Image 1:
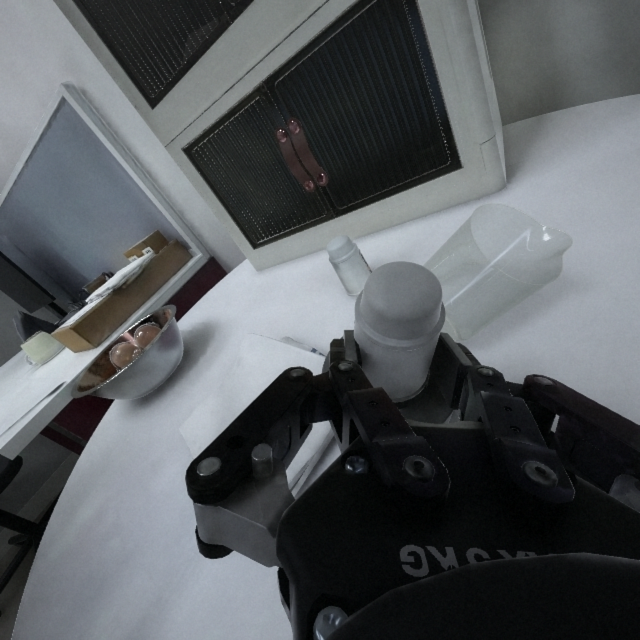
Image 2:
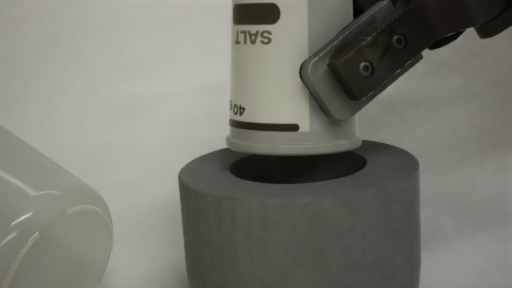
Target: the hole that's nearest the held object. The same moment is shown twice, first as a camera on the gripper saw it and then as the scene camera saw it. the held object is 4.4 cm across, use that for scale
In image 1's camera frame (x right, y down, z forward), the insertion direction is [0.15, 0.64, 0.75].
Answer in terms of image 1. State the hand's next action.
Tilt the held object's rear end 4° left and 5° away from the camera, pivoting on its leading end. Move the held object 1.0 mm toward the camera. Then push it straight in.
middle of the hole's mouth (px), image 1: (387, 373)
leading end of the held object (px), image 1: (388, 365)
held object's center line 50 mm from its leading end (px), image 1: (399, 314)
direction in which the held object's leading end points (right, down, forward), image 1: [0.09, 0.57, 0.82]
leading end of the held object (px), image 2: (293, 146)
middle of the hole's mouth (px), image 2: (297, 164)
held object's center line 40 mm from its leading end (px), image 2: (293, 22)
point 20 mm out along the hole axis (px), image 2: (294, 104)
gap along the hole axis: 6.2 mm
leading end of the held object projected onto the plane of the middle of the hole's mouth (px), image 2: (294, 164)
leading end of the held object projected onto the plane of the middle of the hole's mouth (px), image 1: (388, 371)
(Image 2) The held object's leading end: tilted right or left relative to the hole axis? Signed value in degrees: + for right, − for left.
-3
